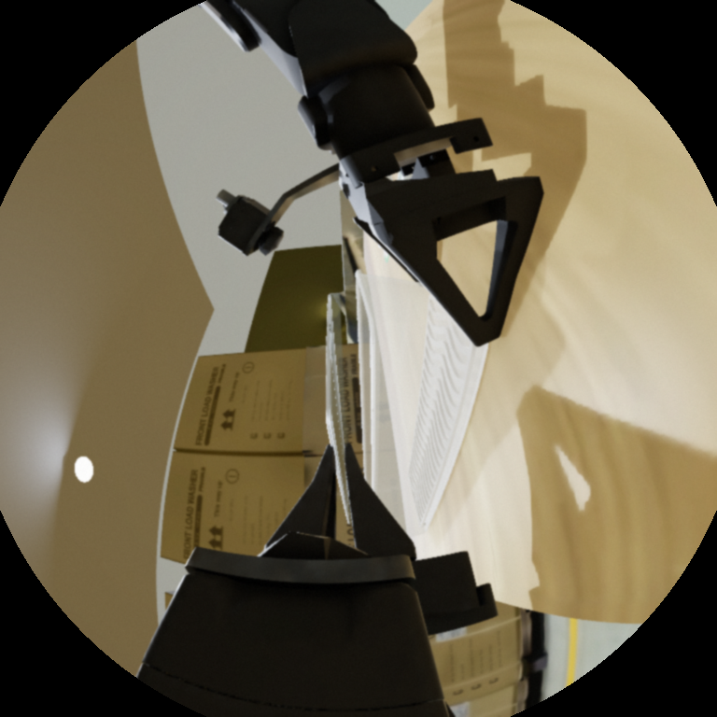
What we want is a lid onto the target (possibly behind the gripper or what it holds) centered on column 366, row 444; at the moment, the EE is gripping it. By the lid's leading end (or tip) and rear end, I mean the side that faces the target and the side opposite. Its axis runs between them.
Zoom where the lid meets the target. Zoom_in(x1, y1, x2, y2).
zoom_in(100, 80, 540, 520)
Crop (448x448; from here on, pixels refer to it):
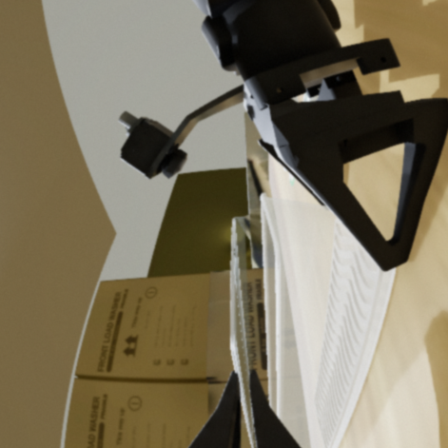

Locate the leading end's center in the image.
[253, 373]

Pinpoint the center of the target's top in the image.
[271, 371]

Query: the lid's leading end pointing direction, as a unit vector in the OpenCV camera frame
[1.00, -0.05, 0.05]

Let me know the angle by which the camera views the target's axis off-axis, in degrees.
88°

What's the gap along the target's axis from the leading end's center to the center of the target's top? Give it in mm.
16 mm

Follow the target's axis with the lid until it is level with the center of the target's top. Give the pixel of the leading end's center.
[269, 372]

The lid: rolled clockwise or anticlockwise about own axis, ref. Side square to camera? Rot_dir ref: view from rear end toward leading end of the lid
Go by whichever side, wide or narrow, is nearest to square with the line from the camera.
Anticlockwise

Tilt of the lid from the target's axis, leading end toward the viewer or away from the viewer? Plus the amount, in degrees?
Away, 1°

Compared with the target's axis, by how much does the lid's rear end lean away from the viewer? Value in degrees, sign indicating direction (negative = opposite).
-1

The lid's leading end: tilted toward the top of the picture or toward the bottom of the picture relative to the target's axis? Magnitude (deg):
0°

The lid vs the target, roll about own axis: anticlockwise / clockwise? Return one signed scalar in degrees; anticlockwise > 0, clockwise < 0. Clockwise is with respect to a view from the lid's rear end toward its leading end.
-14

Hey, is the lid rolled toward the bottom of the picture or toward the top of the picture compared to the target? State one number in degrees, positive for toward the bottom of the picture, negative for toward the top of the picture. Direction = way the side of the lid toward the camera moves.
+14

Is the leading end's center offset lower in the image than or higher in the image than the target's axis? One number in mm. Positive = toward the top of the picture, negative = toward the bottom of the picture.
0
